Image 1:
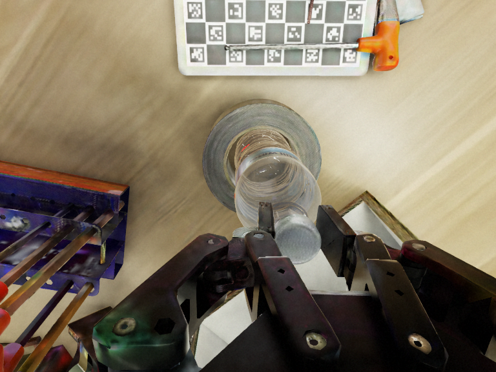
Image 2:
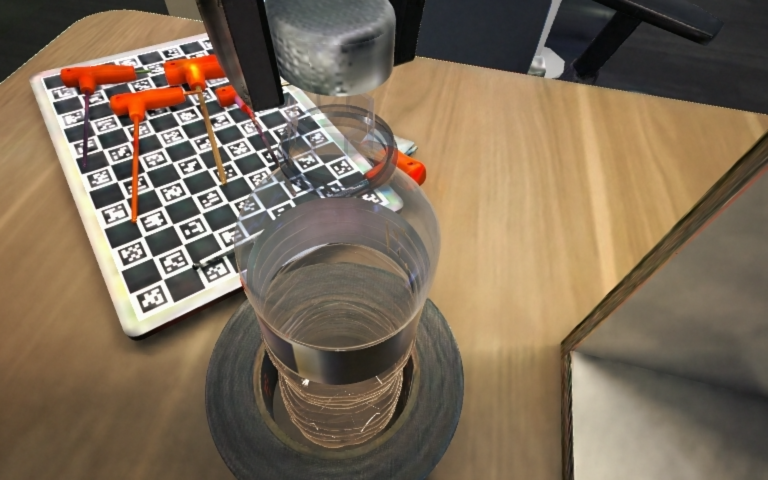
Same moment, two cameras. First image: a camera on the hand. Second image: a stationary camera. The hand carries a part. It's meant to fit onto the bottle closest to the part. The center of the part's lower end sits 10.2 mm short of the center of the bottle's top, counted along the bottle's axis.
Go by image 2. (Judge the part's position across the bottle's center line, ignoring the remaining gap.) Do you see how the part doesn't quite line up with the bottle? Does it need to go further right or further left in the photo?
It needs to go further left.

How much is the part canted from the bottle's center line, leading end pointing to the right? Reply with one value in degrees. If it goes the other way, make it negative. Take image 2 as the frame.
-1

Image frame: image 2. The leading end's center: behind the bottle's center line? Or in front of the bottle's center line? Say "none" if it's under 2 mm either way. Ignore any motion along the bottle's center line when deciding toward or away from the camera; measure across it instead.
Behind
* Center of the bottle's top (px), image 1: (286, 230)
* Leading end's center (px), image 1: (294, 234)
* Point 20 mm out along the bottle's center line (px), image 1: (292, 248)
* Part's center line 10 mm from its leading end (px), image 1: (297, 244)
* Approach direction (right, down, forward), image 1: [-0.03, -0.35, 0.93]
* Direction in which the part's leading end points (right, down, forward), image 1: [-0.03, -0.38, 0.93]
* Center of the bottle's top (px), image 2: (330, 108)
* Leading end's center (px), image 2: (333, 58)
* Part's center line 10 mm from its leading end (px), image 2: (332, 11)
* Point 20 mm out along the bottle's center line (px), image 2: (327, 21)
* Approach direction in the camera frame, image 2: [-0.07, 0.59, 0.81]
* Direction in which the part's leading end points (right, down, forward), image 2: [-0.09, 0.57, 0.81]
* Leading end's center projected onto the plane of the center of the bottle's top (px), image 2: (334, 98)
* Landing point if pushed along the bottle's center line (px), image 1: (291, 226)
